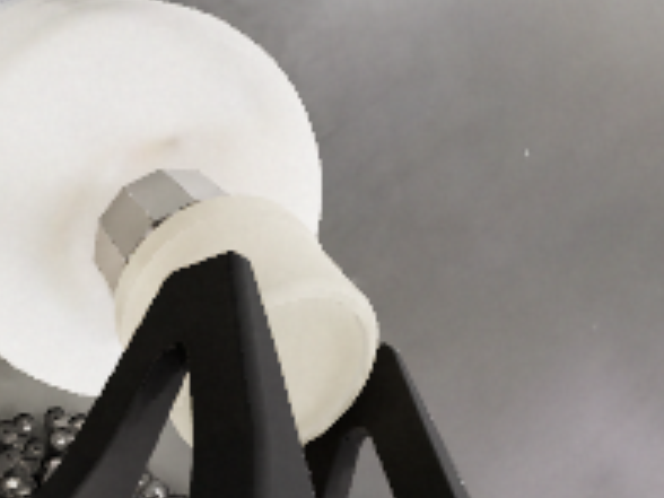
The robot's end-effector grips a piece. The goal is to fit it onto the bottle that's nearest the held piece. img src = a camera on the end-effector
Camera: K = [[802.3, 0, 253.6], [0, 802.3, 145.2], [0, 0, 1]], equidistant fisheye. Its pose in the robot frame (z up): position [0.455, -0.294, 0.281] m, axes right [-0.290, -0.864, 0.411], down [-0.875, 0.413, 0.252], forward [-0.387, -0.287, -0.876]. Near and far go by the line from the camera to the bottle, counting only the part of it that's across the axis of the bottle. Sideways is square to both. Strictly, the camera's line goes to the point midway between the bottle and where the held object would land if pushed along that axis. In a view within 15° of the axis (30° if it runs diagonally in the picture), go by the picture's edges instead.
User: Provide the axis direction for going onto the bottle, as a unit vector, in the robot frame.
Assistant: [0.00, 0.00, -1.00]
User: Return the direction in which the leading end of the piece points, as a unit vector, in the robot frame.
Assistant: [0.16, -0.03, -0.99]
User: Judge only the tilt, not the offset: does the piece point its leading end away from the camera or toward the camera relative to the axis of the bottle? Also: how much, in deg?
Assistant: 8.1° toward
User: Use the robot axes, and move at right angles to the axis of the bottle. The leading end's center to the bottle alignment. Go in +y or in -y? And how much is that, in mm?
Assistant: 0.4 mm +y
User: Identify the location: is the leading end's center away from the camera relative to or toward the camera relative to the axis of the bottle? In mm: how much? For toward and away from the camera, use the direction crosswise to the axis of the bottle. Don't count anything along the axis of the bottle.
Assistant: 0.1 mm toward
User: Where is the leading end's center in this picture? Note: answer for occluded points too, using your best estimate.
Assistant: [217, 293]
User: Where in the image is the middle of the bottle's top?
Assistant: [204, 282]
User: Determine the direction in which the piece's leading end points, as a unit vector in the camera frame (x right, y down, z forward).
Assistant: [-0.43, -0.40, 0.81]
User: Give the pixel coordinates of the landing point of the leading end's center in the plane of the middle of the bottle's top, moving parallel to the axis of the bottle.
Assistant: [205, 280]
